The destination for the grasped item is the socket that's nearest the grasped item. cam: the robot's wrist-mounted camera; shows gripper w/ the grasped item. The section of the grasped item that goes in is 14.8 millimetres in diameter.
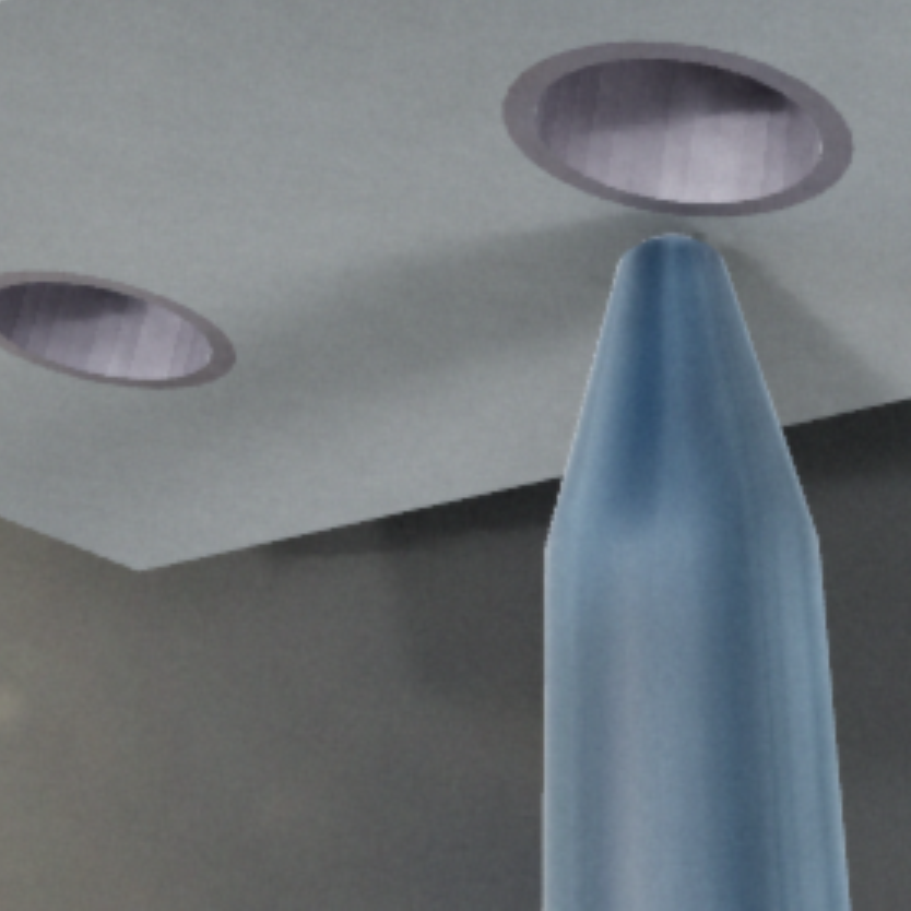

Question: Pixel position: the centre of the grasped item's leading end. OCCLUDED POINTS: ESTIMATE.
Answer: (670, 254)
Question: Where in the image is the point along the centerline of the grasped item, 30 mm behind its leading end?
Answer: (690, 753)
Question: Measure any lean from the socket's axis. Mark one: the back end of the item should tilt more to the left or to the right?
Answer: left
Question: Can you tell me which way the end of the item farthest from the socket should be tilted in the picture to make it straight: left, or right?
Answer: Left
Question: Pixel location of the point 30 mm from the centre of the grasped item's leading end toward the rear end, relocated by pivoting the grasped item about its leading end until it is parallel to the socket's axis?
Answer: (601, 775)
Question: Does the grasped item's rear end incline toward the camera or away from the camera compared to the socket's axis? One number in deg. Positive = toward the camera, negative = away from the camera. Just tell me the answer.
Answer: 9
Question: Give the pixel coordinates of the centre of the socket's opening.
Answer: (677, 134)
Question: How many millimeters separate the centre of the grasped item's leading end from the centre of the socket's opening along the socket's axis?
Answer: 2 mm
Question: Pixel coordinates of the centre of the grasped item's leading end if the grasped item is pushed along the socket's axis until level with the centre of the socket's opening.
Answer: (674, 225)
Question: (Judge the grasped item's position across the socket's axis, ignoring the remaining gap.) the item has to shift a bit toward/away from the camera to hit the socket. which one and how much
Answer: toward, 11 mm
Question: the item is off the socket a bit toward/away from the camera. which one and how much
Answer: away, 11 mm
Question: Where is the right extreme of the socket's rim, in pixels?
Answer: (821, 154)
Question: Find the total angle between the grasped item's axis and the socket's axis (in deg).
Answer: 12°
